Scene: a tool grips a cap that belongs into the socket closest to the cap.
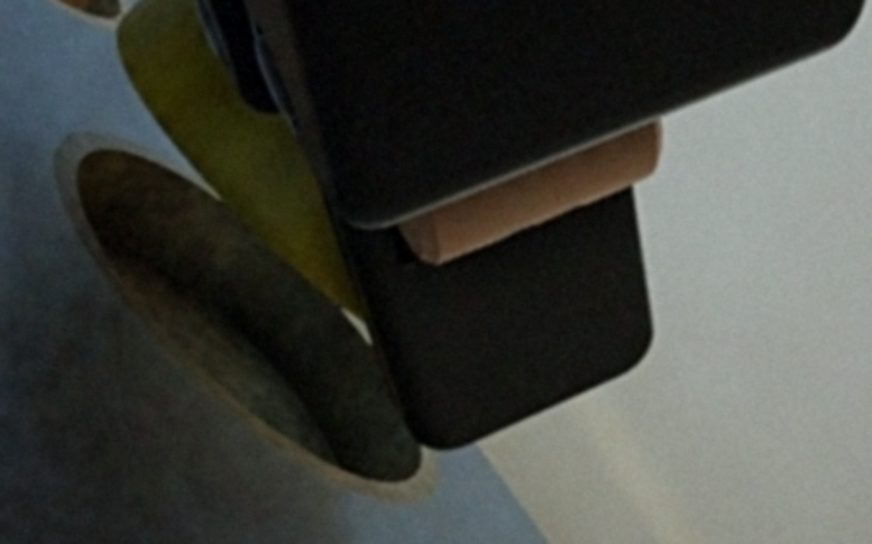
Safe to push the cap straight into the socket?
No. Move the cap 5.2 mm down in the image and 7.5 mm away from the camera. Then slide it straight in.
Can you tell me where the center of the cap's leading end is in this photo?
[295, 197]
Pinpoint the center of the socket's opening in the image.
[260, 310]
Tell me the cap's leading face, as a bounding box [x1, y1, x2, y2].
[106, 25, 461, 373]
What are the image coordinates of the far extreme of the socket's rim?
[300, 266]
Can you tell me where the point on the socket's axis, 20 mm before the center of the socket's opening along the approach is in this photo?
[410, 165]
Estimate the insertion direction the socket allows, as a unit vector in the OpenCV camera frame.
[-0.72, 0.69, 0.04]
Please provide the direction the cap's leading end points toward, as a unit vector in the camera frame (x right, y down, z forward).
[-0.73, 0.69, 0.04]
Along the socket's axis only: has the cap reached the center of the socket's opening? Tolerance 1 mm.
no
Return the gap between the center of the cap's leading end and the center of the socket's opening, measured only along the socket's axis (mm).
11.9
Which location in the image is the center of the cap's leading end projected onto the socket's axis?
[349, 224]
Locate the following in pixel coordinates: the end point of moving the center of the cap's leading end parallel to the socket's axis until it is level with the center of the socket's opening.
[200, 289]
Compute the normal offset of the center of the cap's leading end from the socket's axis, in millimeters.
9.2
